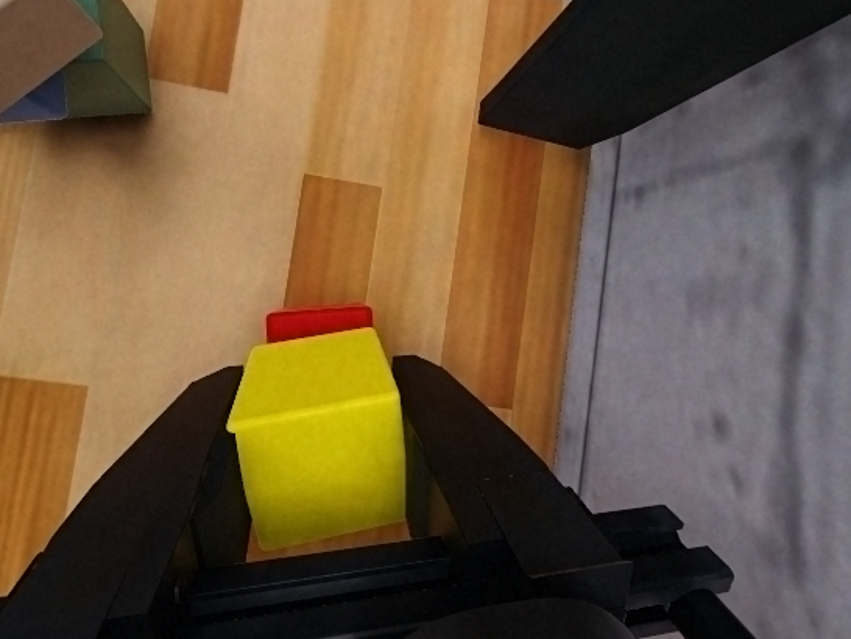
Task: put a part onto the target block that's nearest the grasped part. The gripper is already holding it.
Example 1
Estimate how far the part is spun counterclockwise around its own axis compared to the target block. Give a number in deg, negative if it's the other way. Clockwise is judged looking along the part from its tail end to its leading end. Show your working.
Across its leading end, its midline runs from [263, 396] to [380, 375]
Matched to the target block, that would run from [262, 392] to [380, 380]
So it's rolled about 5° counterclockwise
Answer: 5

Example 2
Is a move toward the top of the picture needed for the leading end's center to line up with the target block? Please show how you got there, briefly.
Leading end at [322, 386], target block at [322, 362]
Gap along the axis ≈ 7.7 mm
Pushed straight on, it lands at [323, 378]
Its miss has a component of 16.1 px toward the bottom of the picture
Scale that way ≈ 3.63 px/mm
Offset = 16.1 / 3.63 = 4.4 mm
Answer: yes

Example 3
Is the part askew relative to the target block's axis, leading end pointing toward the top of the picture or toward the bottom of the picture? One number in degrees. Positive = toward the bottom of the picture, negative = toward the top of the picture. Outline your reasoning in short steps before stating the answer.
Leading end at [322, 386]
20 mm back along its center line: [325, 441]
If it were straight, that would be at [321, 412]
The difference has a component of 31.4 px toward the bottom of the picture
At about 4.99 px/mm, that's 31.4 / 4.99 = 6.3 mm
Its tail end leans asin(6.3 / 20) = 18° that way, so its leading end points toward the top of the picture
Answer: -18

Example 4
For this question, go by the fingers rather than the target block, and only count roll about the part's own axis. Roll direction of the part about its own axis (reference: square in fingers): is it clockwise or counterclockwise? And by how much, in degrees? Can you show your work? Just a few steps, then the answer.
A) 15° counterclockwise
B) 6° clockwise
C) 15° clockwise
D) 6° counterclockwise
Across its leading end, its midline runs from [263, 396] to [380, 375]
Square in the fingers, that would run from [262, 391] to [380, 380]
So it's rolled about 6° counterclockwise
Answer: D

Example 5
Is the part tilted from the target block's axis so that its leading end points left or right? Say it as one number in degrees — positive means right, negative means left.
-2

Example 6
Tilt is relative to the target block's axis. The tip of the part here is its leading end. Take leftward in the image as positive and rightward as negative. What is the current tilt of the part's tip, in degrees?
2°

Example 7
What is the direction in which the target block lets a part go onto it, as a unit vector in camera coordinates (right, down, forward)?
[-0.10, 0.03, 0.99]
